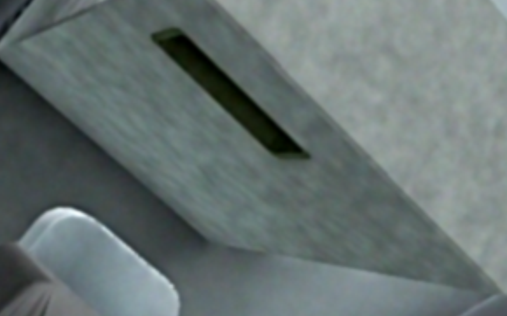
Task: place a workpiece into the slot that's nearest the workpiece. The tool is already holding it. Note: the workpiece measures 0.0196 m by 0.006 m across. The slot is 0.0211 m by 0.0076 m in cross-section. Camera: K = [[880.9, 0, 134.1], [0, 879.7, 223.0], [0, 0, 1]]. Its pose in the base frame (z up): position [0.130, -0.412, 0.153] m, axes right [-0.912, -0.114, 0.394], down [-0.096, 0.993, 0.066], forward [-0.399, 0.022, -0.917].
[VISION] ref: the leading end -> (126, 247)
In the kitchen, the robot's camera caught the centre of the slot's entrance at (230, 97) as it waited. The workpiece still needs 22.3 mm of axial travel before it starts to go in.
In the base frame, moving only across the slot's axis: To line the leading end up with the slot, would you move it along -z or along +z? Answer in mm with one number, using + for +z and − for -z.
-0.5

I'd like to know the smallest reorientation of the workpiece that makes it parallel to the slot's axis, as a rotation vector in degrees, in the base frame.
[4, -2, 0]

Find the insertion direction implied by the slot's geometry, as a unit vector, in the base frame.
[-0.53, -0.85, 0.00]

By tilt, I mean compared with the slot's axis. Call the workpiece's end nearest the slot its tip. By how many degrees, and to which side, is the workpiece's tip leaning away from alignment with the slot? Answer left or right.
1.8 degrees, right

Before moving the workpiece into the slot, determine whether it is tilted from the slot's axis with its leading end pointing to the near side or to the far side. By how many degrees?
Near side, 4.0 degrees

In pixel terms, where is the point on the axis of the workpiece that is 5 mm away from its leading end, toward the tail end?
(99, 282)

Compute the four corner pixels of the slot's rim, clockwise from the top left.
(155, 41), (183, 33), (305, 153), (271, 153)

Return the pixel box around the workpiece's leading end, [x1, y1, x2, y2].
[61, 197, 189, 297]

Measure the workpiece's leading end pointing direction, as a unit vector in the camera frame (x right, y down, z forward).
[0.61, -0.79, 0.12]

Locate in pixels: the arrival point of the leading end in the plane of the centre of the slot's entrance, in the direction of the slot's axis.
(233, 98)

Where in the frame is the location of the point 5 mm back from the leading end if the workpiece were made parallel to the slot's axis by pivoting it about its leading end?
(100, 283)
